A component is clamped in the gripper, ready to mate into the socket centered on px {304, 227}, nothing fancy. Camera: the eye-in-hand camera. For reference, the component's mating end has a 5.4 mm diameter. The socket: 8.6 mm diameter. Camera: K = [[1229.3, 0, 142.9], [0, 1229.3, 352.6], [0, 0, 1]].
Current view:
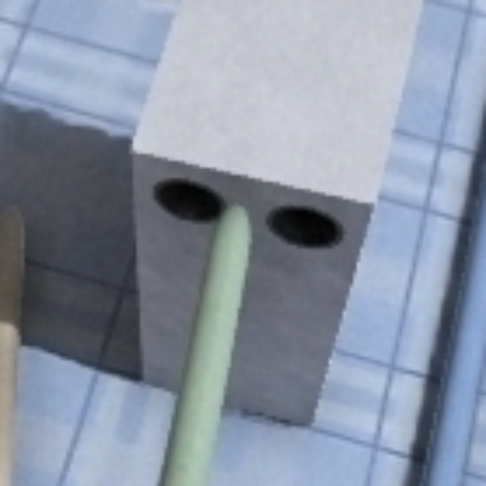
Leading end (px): [236, 205]
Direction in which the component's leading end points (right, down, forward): [0.19, -0.89, 0.42]
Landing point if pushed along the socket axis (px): [239, 195]
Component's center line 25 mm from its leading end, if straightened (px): [187, 378]
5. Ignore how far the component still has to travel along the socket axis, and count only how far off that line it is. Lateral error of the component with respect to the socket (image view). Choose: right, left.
Left
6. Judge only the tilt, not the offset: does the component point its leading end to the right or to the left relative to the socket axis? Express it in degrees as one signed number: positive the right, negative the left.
-4
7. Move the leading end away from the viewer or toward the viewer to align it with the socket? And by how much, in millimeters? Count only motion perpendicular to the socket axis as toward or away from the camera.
Away, 3.5 mm
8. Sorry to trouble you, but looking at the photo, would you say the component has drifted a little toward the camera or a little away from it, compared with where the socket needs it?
toward
